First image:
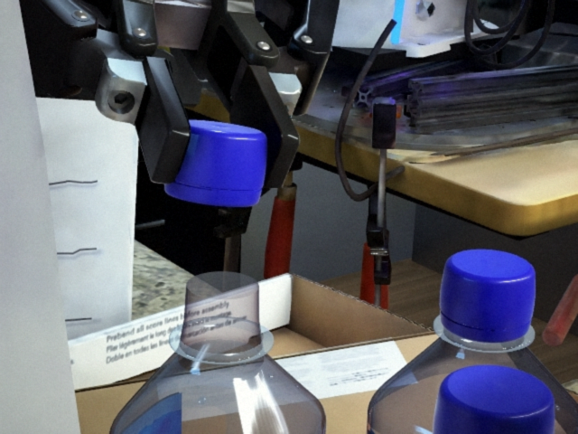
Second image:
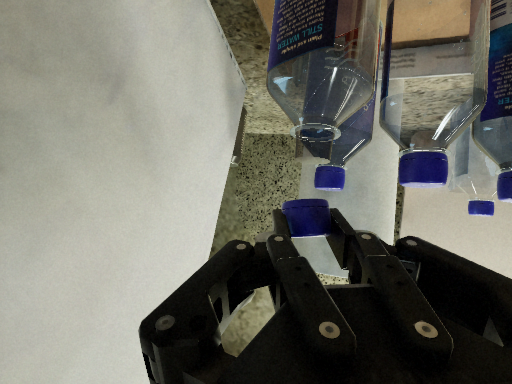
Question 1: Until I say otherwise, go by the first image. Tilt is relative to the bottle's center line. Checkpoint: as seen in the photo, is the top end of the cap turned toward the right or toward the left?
right

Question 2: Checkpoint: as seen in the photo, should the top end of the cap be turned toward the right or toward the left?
left

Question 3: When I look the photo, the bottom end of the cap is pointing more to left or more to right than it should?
left

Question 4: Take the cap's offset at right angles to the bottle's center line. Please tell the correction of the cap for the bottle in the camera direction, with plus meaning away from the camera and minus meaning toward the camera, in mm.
-2.0 mm

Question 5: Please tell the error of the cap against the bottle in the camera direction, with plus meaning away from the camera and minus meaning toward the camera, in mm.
+2.0 mm

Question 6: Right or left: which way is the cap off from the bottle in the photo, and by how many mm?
Left, 4.0 mm

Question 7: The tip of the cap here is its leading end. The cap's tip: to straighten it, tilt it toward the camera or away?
Away, by 9°.
